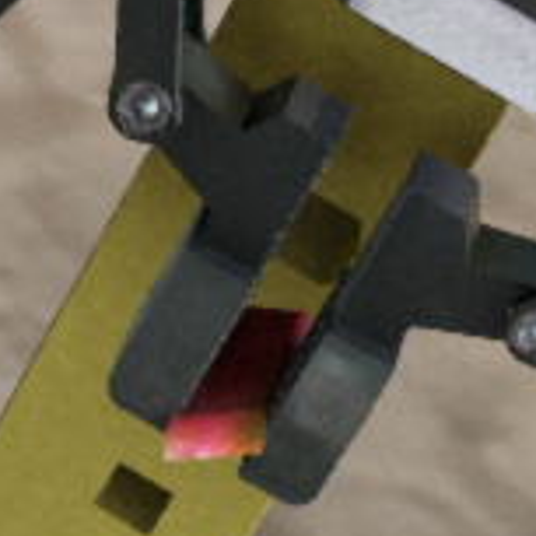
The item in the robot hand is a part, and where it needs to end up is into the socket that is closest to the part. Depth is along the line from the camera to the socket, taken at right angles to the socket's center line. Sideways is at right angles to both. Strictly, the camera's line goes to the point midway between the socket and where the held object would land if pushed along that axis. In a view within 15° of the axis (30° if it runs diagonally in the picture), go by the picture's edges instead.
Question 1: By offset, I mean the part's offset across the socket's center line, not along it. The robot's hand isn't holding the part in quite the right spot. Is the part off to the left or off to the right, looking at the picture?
It's off to the right.
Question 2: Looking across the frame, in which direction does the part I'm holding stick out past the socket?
To the right.
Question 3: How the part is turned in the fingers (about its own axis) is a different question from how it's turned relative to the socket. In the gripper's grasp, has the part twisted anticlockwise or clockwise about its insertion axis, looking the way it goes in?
Anticlockwise
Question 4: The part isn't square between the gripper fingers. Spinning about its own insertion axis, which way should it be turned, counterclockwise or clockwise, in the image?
clockwise
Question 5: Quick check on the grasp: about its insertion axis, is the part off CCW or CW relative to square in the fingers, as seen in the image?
CCW
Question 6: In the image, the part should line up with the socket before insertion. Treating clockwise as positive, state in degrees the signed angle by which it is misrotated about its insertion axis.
-25°
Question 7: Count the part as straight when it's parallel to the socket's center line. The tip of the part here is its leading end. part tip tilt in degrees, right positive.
-4
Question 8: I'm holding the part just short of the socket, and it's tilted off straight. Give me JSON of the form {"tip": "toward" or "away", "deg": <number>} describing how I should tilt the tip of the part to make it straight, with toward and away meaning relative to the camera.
{"tip": "toward", "deg": 8}
